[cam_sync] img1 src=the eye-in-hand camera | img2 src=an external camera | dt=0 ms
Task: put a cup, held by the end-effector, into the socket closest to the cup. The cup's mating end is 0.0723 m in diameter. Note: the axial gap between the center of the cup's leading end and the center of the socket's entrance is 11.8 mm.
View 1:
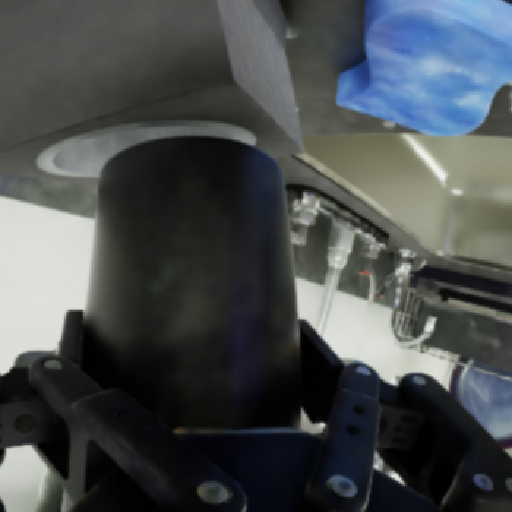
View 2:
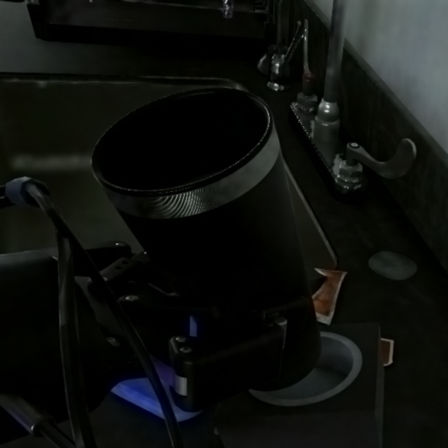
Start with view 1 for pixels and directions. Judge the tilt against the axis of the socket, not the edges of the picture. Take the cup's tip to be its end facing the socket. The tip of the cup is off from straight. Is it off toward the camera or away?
away
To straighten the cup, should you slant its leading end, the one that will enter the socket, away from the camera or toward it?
toward
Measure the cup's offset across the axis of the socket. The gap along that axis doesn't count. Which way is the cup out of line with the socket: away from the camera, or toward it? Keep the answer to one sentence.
It is out of line toward the camera.
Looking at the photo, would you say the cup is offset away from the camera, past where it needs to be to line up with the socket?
No
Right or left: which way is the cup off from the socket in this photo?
It's off to the right.
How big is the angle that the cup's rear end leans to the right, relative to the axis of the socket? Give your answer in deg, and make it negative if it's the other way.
-6
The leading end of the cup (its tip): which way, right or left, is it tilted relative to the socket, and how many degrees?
Right, 6°
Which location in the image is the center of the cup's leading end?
[191, 175]
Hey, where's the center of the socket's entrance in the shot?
[146, 154]
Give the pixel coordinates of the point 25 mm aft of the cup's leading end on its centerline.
[192, 239]
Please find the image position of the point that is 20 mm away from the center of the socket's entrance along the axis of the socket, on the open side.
[152, 203]
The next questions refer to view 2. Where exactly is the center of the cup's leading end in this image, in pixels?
[275, 353]
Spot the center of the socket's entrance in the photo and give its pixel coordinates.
[303, 365]
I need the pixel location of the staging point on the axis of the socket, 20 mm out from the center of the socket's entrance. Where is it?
[297, 343]
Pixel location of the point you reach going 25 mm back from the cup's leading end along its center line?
[266, 331]
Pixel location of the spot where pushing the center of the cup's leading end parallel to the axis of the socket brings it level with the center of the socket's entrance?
[279, 366]
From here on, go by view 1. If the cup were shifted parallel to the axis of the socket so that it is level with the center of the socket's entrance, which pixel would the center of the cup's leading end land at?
[187, 145]
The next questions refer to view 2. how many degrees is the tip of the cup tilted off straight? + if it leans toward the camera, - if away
-14°
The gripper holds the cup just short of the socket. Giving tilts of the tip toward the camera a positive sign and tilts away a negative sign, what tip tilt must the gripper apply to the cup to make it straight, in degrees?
+14°
